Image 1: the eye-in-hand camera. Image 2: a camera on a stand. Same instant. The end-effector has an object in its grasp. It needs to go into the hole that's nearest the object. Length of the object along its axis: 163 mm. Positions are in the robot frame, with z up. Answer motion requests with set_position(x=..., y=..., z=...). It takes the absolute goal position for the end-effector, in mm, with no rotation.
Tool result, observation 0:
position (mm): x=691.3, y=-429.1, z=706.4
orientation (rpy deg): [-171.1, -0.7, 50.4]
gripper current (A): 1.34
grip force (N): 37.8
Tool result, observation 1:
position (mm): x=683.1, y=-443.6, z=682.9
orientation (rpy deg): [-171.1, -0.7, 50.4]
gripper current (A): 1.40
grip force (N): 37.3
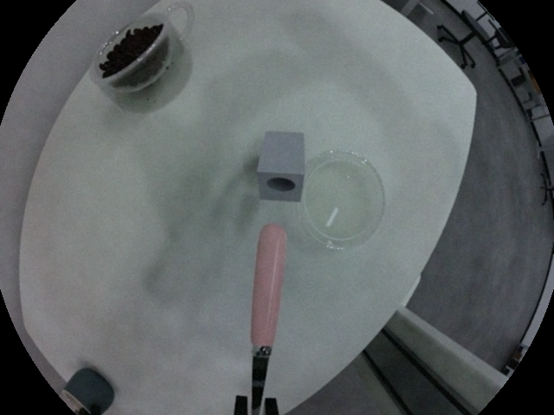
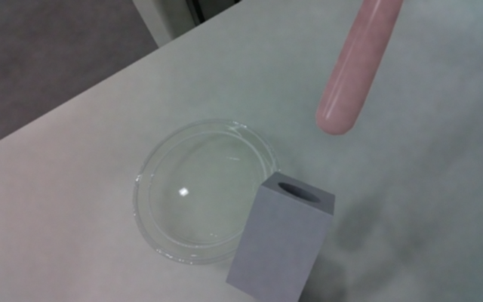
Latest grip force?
37.3 N
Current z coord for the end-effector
682.9
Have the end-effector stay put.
set_position(x=683.1, y=-443.6, z=682.9)
